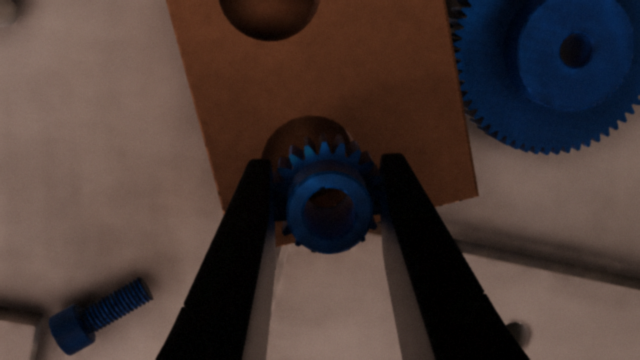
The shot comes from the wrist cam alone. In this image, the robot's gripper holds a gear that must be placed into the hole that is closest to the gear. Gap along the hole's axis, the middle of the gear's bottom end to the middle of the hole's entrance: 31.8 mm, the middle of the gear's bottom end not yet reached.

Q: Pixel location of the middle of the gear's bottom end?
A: [326, 185]

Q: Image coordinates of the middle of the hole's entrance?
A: [310, 164]

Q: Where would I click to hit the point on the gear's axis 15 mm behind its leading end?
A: [328, 205]

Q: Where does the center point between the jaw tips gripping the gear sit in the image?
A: [319, 170]

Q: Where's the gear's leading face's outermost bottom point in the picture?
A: [325, 237]

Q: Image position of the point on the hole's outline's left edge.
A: [260, 165]

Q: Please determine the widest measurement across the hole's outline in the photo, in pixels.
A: 100

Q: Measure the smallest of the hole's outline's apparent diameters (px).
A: 95

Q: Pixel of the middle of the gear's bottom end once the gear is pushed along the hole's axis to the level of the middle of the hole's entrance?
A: [309, 154]

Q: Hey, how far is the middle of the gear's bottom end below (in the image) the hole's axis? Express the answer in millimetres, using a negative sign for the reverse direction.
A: -3

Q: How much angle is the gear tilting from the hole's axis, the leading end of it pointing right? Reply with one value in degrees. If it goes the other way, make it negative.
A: 6
